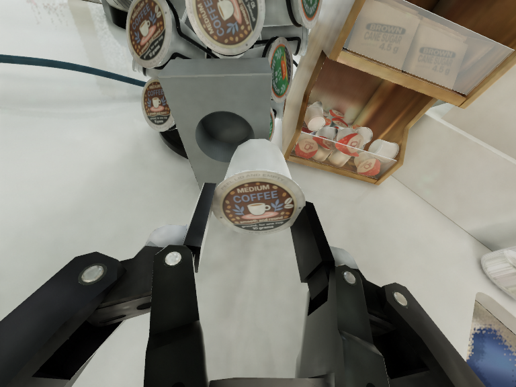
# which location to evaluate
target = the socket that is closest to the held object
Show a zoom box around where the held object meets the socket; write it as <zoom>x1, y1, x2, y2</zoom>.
<zoom>140, 80, 320, 260</zoom>
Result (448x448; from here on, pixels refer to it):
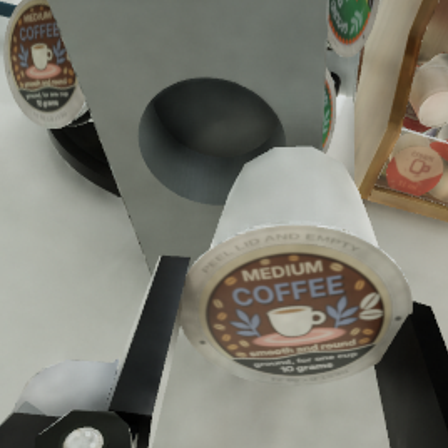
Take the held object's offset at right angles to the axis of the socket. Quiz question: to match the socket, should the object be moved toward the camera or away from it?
Toward it
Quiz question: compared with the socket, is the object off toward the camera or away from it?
Away from it
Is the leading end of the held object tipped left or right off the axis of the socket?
Right
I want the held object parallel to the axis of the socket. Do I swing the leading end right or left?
Left
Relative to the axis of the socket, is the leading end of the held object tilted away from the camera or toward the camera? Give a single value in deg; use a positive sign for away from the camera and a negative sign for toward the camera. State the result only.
+7
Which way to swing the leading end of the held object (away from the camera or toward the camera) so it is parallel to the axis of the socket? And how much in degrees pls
7° toward
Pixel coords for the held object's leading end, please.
(294,203)
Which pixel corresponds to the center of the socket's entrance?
(213,149)
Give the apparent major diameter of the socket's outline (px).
150
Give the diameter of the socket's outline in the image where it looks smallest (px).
125
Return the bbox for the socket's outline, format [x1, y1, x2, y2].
[138, 77, 286, 205]
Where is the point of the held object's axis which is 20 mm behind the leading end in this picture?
(294,246)
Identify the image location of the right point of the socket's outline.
(286,150)
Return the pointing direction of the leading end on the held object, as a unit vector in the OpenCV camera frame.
[0.00, -0.68, 0.73]
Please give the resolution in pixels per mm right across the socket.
3.3
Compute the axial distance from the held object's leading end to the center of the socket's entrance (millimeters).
19.1
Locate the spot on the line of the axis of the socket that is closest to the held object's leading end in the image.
(210,189)
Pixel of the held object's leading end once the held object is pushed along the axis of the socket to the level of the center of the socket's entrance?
(290,164)
